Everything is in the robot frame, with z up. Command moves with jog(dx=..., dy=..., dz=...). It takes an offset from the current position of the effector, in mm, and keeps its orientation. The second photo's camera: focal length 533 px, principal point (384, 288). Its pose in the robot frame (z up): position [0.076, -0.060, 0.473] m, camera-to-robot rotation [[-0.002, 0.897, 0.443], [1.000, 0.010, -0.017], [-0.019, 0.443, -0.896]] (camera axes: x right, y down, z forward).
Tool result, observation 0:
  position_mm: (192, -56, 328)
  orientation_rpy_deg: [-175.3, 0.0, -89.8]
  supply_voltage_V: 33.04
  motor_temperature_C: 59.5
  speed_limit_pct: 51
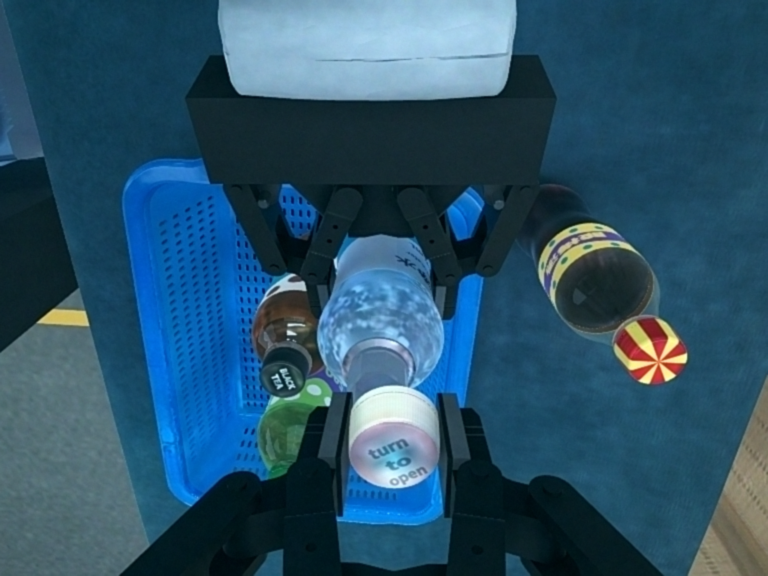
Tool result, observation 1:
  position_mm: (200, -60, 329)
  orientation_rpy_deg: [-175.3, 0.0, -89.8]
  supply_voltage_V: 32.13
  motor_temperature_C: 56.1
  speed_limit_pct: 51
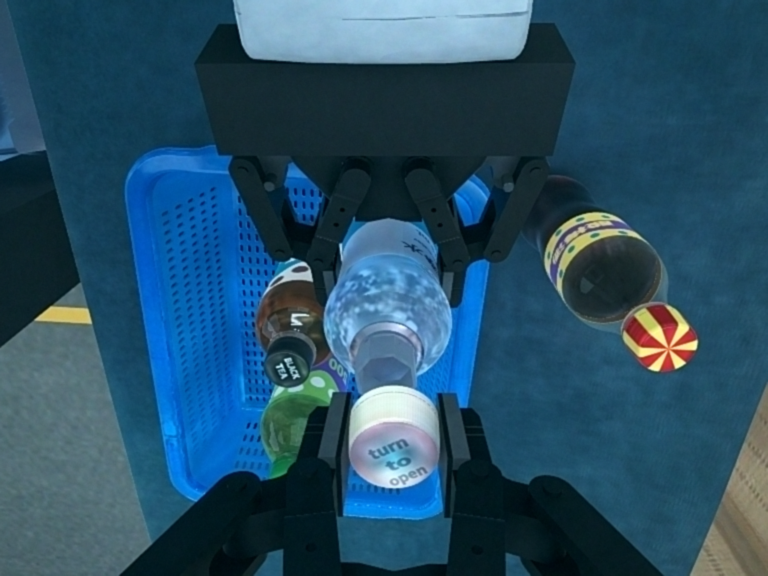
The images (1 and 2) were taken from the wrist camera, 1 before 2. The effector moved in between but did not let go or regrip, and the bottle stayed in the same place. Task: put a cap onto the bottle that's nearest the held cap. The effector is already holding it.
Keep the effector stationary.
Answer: jog(dx=0, dy=0, dz=0)
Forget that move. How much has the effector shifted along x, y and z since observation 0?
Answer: (8, -4, 1)
